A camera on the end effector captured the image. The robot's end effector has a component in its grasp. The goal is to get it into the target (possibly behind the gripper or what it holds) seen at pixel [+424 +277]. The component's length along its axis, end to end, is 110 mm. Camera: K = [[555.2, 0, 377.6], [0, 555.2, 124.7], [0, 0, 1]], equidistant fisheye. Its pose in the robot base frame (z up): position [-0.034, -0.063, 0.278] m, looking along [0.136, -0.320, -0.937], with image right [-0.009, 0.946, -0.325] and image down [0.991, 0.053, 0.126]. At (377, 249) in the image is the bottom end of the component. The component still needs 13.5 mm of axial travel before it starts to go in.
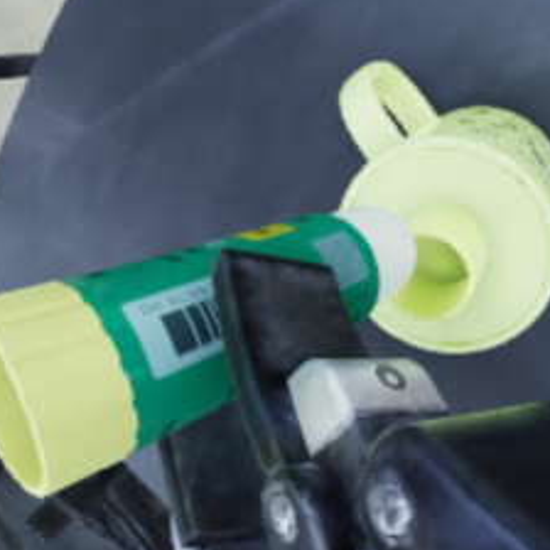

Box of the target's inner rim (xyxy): [382, 234, 469, 317]
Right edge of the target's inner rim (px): (469, 282)
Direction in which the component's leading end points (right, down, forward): [0.50, -0.04, 0.87]
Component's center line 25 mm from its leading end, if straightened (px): (344, 282)
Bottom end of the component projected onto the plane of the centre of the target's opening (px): (392, 234)
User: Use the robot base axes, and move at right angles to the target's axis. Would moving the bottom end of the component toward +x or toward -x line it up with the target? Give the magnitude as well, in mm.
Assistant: 12.8 mm +x
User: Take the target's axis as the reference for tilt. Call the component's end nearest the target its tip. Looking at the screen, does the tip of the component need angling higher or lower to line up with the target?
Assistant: Higher
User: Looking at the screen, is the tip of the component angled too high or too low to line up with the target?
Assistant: Too low
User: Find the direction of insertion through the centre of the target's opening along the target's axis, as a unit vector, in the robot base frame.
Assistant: [0.00, 0.00, -1.00]
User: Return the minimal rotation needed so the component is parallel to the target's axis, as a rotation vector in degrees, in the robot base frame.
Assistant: [-11, 4, 0]
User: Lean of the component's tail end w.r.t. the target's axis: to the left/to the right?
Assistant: Left
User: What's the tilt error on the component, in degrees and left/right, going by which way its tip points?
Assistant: 11° right
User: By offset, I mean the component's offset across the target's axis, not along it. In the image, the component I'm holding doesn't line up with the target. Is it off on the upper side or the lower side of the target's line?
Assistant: upper
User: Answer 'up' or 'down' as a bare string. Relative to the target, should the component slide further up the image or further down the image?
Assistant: down
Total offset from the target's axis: 16.6 mm
